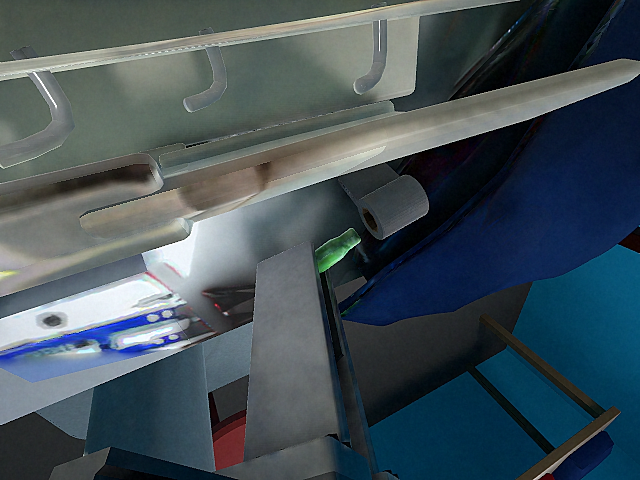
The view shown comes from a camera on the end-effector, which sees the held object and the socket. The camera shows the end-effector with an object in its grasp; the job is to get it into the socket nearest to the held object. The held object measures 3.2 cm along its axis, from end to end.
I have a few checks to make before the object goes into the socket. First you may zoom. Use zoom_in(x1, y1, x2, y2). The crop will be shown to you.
zoom_in(290, 170, 400, 280)
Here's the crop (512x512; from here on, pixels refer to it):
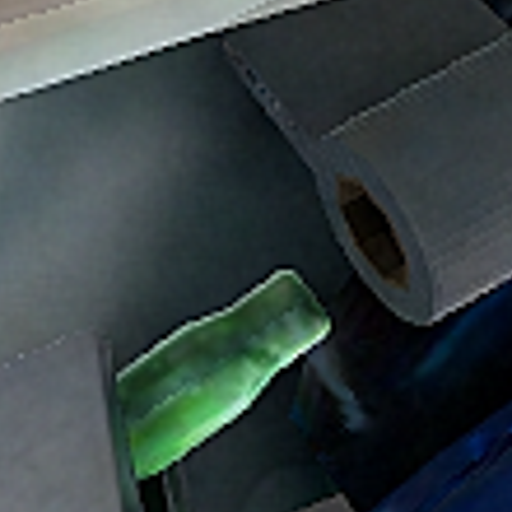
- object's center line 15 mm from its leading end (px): (196, 380)
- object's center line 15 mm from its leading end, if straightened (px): (189, 365)
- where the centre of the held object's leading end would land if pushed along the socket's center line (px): (361, 268)
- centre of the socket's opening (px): (371, 232)

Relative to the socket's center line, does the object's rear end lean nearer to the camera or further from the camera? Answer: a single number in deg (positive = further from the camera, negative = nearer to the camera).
10

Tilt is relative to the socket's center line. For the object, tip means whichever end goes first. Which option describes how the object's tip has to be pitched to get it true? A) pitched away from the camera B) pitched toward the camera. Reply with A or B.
A
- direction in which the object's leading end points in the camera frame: [0.81, -0.59, -0.02]
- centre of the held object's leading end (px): (310, 297)
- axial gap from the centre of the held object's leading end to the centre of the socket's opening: 6.4 mm

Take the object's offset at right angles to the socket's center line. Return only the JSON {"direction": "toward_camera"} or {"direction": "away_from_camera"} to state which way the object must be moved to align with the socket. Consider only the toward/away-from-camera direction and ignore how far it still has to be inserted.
{"direction": "toward_camera"}

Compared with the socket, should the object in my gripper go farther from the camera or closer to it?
It should go closer to the camera.

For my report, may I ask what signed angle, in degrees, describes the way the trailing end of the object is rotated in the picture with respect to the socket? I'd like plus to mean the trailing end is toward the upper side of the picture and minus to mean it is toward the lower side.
-7°

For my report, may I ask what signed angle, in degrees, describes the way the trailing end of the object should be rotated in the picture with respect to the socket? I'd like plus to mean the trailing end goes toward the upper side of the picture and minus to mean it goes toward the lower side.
+7°
